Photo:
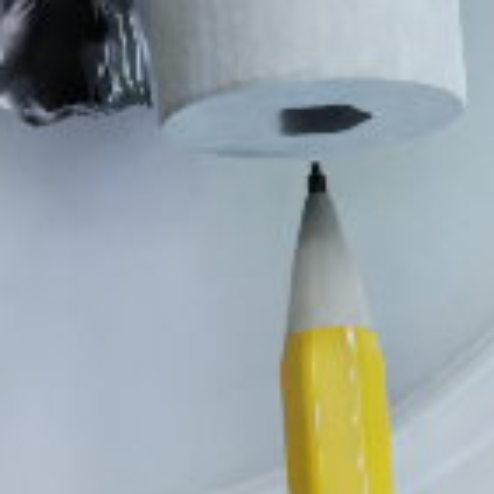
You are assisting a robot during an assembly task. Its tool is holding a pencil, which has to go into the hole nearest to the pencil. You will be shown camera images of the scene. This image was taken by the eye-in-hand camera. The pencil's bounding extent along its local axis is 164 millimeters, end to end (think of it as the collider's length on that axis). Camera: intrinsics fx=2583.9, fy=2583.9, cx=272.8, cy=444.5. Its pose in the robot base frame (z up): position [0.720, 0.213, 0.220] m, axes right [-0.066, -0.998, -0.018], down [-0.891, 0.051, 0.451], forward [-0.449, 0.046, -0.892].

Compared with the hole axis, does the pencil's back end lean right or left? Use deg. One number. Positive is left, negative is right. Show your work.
Leading end at (315, 162)
20 mm back along its center line: (335, 426)
If it were straight, that would be at (336, 431)
The difference has a component of 0.7 px left
At about 13.87 px/mm, that's 0.7 / 13.87 = 0.1 mm
Its back end leans asin(0.1 / 20) = 0° that way
Answer: 0
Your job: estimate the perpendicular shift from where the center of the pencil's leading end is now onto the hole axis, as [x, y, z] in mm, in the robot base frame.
[5.4, -0.2, 7.9]
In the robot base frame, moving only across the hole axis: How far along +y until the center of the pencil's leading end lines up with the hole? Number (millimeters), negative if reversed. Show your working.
Move right ≈ 0.1 mm, along [0.02, -1.00, -0.03]
Move farther from the camera ≈ -9.5 mm, along [-0.56, 0.02, -0.83]
y: 0.1 × -1.0 + -9.5 × 0.02 = -0.3 mm
Answer: -0.3
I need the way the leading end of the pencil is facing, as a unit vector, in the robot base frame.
[0.77, 0.03, -0.64]
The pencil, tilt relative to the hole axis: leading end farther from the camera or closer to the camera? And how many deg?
5° farther
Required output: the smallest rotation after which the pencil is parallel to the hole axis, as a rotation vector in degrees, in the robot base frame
[0, -5, 0]
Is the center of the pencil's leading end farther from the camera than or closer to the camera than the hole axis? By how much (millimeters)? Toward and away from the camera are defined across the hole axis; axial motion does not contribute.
9.5 mm farther
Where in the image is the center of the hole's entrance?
(312, 120)
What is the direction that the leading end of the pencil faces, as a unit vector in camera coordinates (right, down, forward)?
[-0.07, -0.97, 0.23]
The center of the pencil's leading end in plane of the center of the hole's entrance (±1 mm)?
yes
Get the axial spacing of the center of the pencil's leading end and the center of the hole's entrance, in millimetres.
0.7
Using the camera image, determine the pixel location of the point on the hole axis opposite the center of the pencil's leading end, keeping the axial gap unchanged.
(313, 130)
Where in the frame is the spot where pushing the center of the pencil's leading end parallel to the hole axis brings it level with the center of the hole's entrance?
(314, 153)
